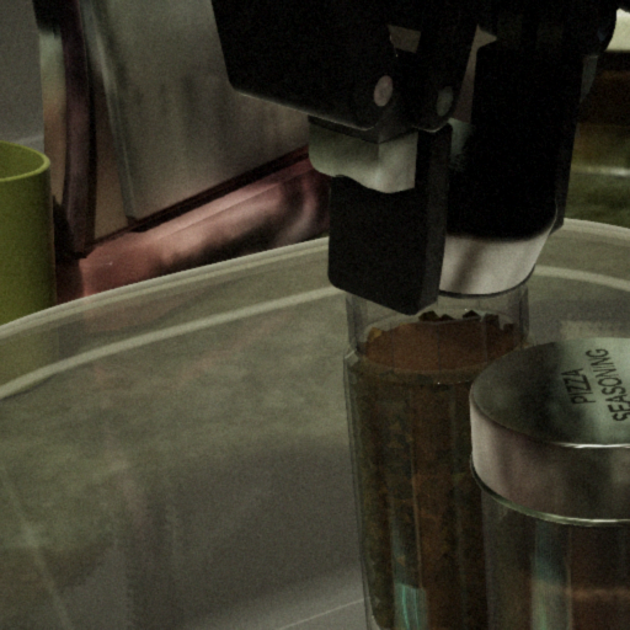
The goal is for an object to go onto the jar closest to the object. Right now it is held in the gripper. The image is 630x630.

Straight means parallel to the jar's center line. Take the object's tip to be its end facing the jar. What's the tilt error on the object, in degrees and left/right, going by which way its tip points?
23° left
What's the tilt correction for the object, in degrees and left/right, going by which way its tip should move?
23° right
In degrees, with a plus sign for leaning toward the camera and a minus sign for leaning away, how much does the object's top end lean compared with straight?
+18°
